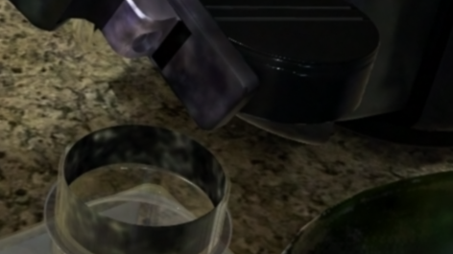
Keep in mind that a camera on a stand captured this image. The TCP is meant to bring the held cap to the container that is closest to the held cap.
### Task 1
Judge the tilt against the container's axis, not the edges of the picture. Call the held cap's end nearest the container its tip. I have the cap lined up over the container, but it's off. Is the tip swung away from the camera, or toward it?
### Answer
Toward the camera.
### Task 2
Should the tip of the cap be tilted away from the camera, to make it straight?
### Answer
Yes
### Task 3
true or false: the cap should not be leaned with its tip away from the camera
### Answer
false
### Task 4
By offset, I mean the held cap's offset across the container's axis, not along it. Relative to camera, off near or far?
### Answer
Far
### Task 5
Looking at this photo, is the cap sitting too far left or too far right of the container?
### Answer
It's sitting too far right.
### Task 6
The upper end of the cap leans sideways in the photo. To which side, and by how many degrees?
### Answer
Right, 2°
